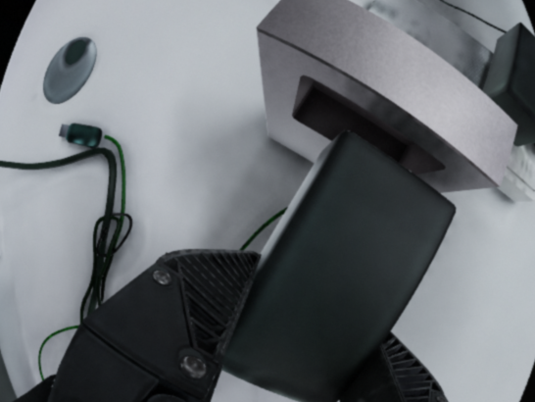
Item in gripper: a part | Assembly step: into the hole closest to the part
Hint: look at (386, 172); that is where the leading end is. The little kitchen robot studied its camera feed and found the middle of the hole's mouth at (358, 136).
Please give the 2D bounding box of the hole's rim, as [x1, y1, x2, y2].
[291, 71, 448, 181]
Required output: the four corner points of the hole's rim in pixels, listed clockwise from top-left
(299, 71), (448, 167), (394, 181), (291, 117)
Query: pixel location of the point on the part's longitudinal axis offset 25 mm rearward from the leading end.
(355, 229)
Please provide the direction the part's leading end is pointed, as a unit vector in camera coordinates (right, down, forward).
[0.50, -0.86, 0.04]
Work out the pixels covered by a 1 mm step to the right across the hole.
2.7
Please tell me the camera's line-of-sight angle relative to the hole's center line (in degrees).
68.5
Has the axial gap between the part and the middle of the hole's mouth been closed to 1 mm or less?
No
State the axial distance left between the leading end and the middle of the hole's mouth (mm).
5.1
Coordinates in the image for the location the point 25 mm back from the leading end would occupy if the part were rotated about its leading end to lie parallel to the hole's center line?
(355, 229)
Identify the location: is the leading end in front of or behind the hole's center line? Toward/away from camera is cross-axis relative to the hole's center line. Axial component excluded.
Behind
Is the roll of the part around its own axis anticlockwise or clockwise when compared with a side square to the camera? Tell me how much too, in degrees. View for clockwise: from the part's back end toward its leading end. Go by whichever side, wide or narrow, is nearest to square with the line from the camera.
16.5° clockwise
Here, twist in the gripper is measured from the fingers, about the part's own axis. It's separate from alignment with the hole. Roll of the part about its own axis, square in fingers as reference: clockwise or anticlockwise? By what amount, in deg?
0.4° anticlockwise
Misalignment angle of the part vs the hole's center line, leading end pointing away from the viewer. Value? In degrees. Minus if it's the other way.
-0.8
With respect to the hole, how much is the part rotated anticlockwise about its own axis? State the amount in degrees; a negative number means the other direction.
-0.7
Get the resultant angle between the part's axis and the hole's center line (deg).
0.9
